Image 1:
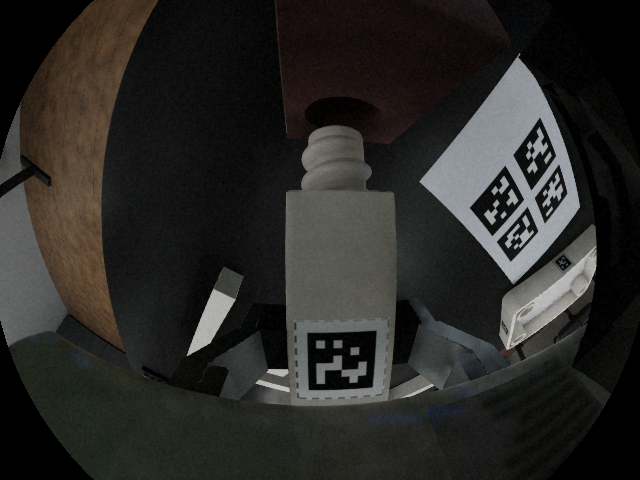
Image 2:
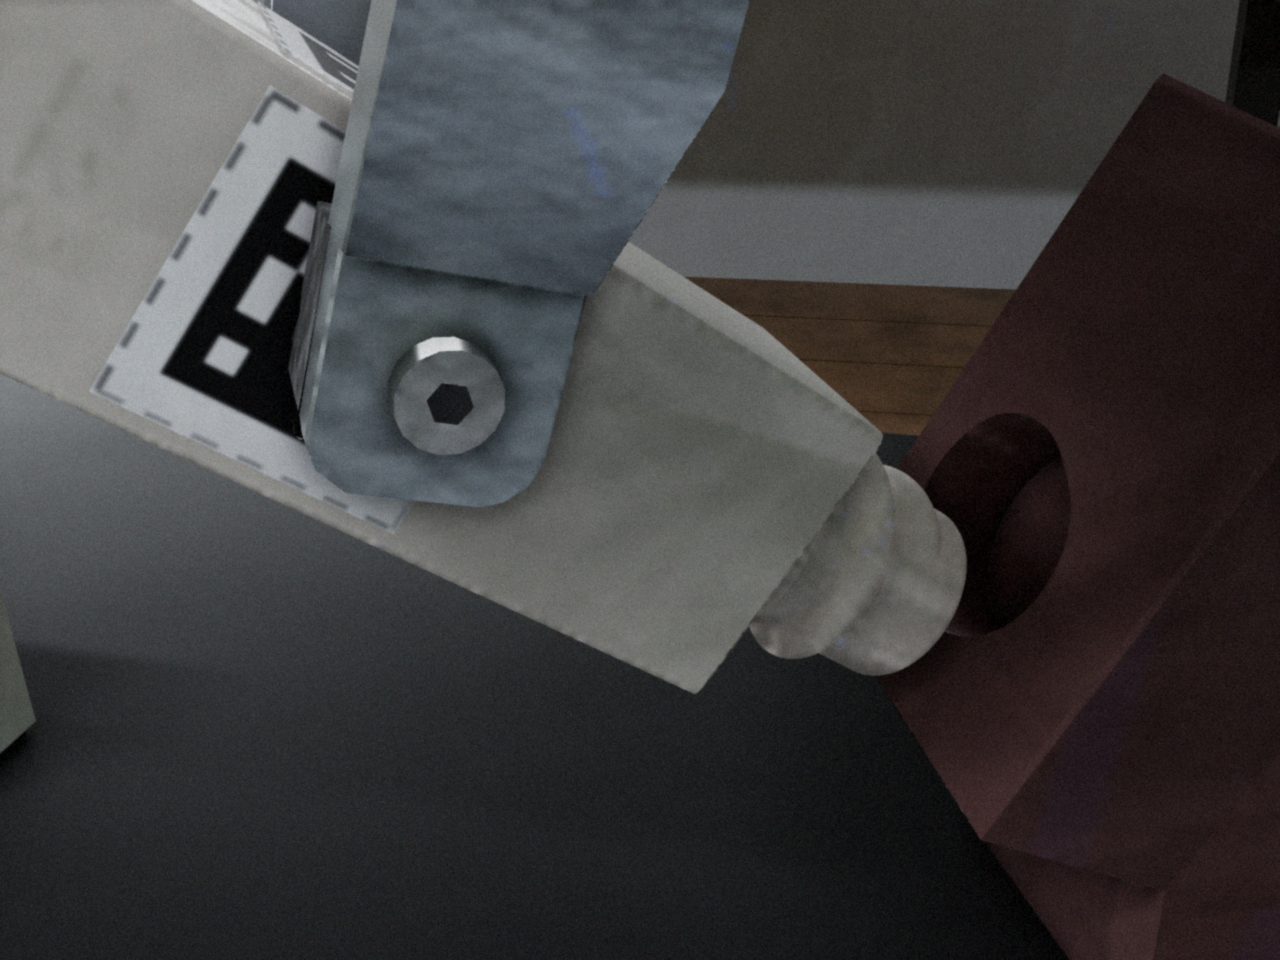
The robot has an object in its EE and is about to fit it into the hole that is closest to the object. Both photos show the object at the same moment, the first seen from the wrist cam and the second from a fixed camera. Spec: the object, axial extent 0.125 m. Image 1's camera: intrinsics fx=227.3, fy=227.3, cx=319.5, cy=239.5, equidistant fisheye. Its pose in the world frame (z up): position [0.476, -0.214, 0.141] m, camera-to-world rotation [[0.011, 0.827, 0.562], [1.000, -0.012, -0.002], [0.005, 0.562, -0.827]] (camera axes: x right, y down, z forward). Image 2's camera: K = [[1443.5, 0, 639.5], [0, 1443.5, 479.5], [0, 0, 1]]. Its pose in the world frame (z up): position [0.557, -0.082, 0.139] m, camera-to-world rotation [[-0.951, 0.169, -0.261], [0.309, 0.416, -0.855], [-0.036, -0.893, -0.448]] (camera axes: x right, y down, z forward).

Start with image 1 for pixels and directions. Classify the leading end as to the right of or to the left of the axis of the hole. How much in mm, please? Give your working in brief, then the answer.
Leading end at (335, 138), hole at (343, 115)
Gap along the axis ≈ 4.0 mm
Pushed straight in, it lands at (335, 129)
Its miss has a component of 8.9 px left
Scale that way ≈ 2.79 px/mm
Offset = 8.9 / 2.79 = 3.2 mm
Answer: 3.2 mm left
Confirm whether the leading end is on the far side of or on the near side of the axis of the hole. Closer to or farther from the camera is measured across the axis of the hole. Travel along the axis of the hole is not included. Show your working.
Image 1: leading end at (335, 138), hole at (343, 115)
Image 2: leading end at (899, 592), hole at (988, 521)
Let g be the gap along the axis, d the offset away from image 1's camera, and s the offset to the right in image 1
s ≈ -3.2 mm
In image 1 it looks 8.9 mm out along the axis: 0.88 g + 0.47 d + 0.01 s = 8.9
In image 2 it looks 11.2 mm across the axis (down is positive): 0.99 d + 0.12 s = 11.2
Solving: g = 3.9 mm, d = 11.7 mm
Answer: Far side
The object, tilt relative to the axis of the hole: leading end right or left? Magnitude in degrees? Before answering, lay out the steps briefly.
Leading end at (335, 138)
50 mm back along its center line: (338, 274)
If it were straight, that would be at (336, 271)
The difference has a component of 1.8 px right
At about 2.82 px/mm, that's 1.8 / 2.82 = 0.6 mm
Its tail end leans asin(0.6 / 50) = 1° that way, so its leading end points left
Answer: 1° left
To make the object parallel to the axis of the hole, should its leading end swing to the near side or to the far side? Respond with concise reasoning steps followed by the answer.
If it were straight, the object would be seen about 68° from end-on
It's seen about 61° from end-on
Its tail end leans 68 - 61 = 7° to the near side, so its leading end points to the far side
Answer: Near side
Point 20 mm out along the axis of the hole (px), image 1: (345, 171)
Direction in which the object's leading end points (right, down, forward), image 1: [-0.01, -1.00, 0.07]
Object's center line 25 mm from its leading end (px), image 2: (734, 501)
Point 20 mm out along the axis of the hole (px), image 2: (849, 464)
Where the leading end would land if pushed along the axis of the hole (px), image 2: (925, 602)
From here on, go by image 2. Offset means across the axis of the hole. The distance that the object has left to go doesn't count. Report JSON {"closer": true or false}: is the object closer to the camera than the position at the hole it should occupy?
{"closer": false}
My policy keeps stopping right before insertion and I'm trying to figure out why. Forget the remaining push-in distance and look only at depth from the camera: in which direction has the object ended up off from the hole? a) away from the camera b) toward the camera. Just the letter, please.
a
